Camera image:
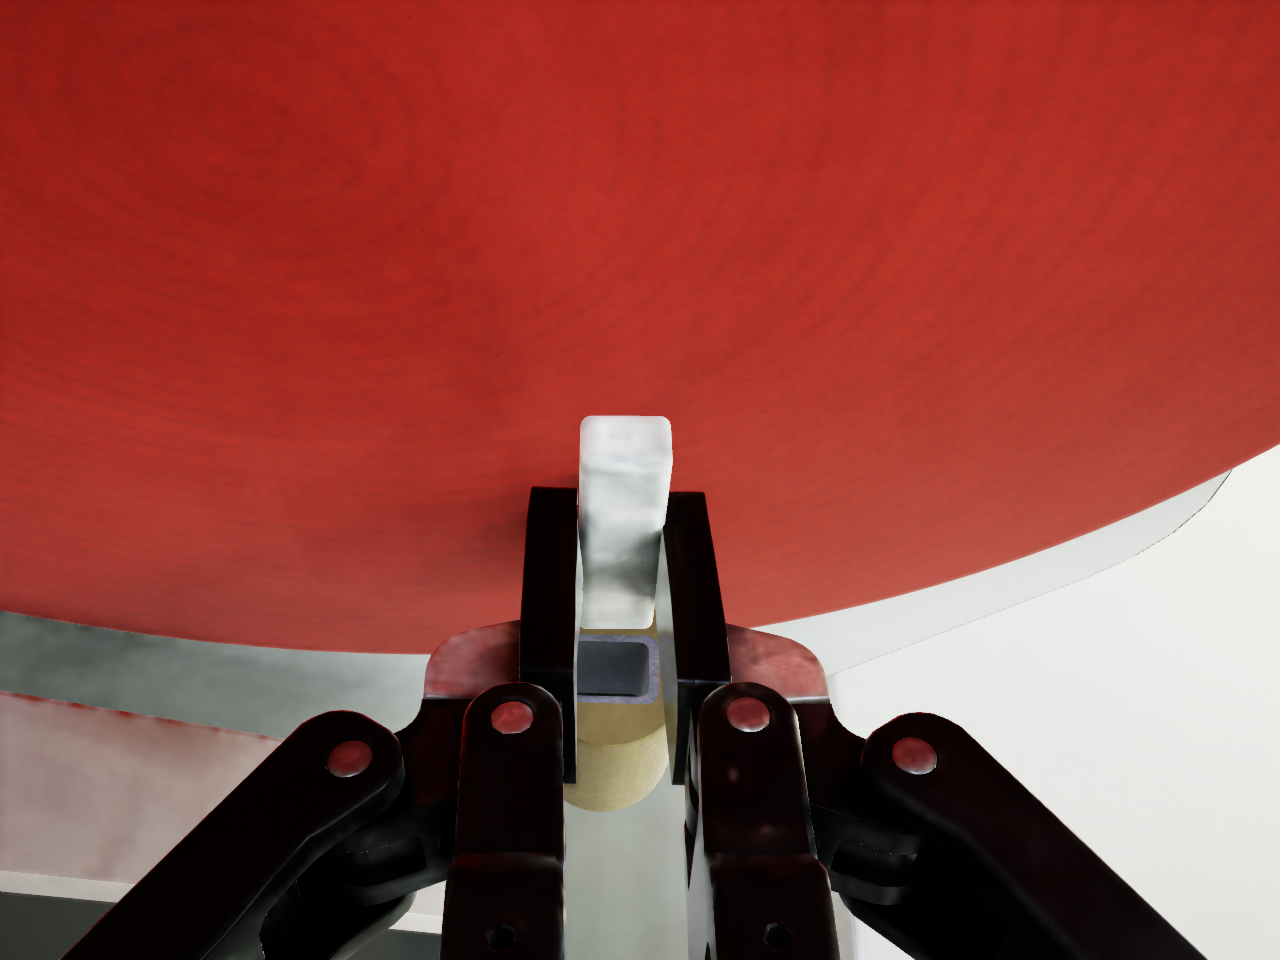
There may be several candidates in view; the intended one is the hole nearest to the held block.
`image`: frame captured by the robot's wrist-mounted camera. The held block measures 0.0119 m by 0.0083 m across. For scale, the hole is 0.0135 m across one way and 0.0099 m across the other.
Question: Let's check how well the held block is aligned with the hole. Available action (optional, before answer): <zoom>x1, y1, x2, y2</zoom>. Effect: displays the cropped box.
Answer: <zoom>430, 430, 770, 770</zoom>
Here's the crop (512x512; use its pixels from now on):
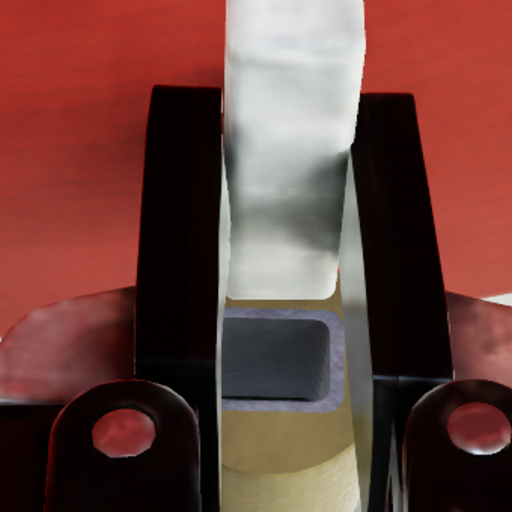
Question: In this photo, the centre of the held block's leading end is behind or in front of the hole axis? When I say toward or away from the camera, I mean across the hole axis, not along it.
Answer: Behind
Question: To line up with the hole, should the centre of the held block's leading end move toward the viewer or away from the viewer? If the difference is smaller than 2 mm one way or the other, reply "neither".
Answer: Toward
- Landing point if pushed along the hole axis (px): [271, 332]
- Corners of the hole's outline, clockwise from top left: [213, 316], [330, 320], [329, 402], [210, 399]
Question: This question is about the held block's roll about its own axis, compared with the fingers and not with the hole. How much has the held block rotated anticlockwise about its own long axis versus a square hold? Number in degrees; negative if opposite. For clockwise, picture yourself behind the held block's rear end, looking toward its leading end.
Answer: +1
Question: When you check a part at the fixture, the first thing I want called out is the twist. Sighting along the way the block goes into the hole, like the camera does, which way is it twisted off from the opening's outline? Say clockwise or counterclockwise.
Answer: counterclockwise
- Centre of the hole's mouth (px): [271, 359]
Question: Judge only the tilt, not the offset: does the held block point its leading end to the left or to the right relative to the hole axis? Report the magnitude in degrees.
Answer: Right, 1°
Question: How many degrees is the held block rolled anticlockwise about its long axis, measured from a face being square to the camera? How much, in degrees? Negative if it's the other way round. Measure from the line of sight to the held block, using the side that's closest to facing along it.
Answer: +5
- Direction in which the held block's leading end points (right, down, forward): [-0.05, 0.55, 0.83]
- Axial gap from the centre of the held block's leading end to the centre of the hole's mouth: 18.6 mm
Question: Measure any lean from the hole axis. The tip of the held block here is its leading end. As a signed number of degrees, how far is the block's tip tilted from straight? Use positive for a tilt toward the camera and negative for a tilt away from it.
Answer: +5°
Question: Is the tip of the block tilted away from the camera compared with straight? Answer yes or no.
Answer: no
